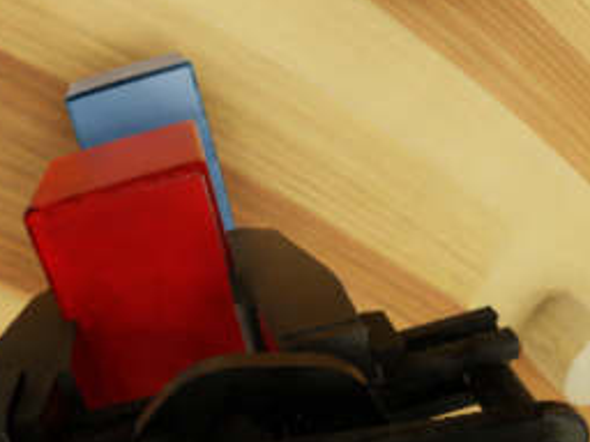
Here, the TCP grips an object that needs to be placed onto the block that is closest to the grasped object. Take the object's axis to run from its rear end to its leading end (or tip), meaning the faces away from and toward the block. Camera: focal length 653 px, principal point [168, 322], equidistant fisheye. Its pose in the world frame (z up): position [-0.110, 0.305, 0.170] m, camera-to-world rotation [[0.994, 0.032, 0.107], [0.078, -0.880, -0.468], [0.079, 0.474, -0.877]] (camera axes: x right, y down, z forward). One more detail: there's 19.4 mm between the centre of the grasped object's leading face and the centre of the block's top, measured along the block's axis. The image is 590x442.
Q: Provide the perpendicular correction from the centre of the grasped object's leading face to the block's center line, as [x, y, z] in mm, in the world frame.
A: [0.9, 9.3, 0.0]
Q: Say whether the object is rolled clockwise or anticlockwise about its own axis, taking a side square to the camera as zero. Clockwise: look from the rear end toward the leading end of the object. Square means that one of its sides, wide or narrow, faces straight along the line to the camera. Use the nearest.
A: Anticlockwise
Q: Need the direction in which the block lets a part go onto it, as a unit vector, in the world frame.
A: [0.00, 0.00, -1.00]
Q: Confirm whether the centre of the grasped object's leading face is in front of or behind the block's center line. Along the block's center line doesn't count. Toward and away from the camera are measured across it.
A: Behind
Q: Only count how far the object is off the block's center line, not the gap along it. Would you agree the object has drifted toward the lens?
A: No
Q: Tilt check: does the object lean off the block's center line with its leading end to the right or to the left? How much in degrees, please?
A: Right, 4°
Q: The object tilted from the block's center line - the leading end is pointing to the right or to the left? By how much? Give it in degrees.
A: Right, 4°
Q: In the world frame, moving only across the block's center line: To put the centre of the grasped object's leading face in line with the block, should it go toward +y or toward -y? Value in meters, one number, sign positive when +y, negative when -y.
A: 0.009
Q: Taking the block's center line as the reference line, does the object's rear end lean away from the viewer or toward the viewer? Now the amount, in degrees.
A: Away, 1°
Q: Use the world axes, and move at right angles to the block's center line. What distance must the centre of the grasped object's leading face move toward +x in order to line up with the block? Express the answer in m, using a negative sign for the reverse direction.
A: 0.001
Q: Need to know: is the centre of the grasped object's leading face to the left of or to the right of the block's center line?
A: Left
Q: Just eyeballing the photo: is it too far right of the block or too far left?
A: It's too far left.
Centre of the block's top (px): [165, 204]
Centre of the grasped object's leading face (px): [164, 276]
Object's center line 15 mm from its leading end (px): [165, 312]
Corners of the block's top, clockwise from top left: [61, 97], [192, 58], [255, 301], [141, 333]
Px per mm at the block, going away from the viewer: 4.1
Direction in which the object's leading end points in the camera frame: [-0.02, -0.51, 0.86]
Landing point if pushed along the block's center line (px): [158, 242]
